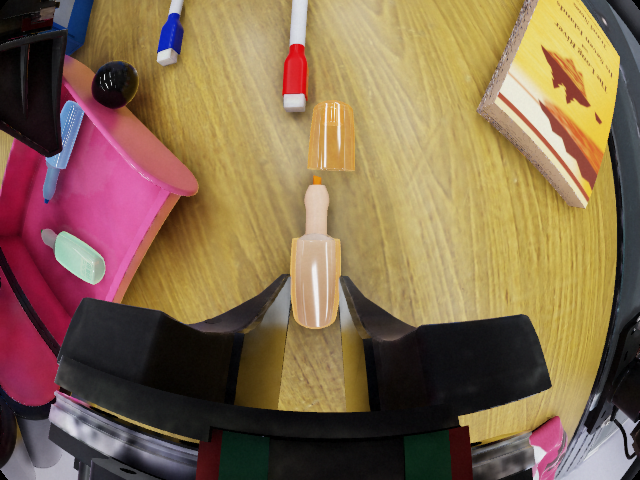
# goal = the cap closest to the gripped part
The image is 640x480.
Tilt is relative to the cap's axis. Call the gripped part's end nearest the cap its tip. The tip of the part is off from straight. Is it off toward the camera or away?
away

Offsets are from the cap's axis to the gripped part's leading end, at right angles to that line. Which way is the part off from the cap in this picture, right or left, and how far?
Left, 7.1 mm
